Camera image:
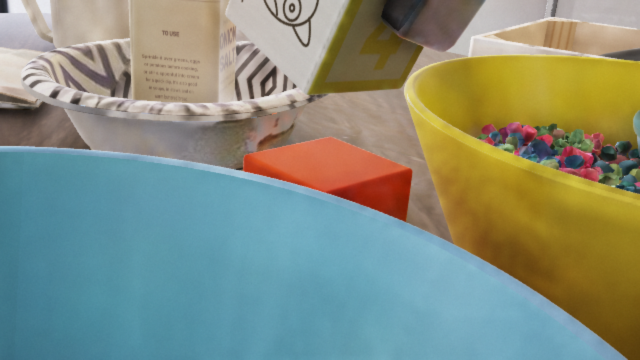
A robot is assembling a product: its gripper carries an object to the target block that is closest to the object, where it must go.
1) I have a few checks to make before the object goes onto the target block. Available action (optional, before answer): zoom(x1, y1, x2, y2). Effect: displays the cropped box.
zoom(110, 0, 460, 350)
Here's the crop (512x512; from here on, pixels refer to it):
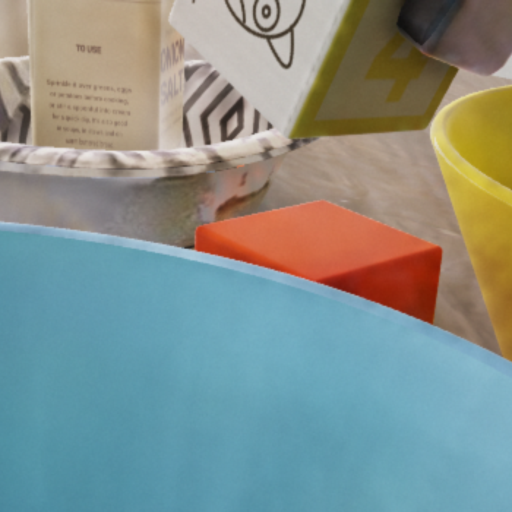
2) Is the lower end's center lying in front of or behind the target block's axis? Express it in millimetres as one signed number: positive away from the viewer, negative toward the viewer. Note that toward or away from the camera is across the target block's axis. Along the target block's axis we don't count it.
-2.6
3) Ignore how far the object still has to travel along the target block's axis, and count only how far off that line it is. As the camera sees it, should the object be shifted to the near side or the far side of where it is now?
the far side
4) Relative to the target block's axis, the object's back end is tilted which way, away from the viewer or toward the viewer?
Toward
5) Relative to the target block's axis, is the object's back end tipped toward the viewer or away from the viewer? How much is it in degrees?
12.8° toward
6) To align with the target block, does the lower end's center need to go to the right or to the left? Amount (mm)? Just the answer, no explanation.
4.9 mm right
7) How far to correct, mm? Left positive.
-4.9 mm
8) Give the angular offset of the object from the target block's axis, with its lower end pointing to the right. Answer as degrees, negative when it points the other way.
-18.8
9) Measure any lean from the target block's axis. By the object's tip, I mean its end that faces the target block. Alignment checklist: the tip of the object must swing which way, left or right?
right
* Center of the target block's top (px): (319, 235)
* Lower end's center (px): (298, 79)
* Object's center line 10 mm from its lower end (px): (325, 18)
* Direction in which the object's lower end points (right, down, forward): [-0.38, 0.75, 0.53]
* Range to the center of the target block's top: 15.2 cm
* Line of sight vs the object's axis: 67.4°
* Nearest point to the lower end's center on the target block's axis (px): (332, 78)
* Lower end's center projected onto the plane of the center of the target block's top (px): (287, 238)
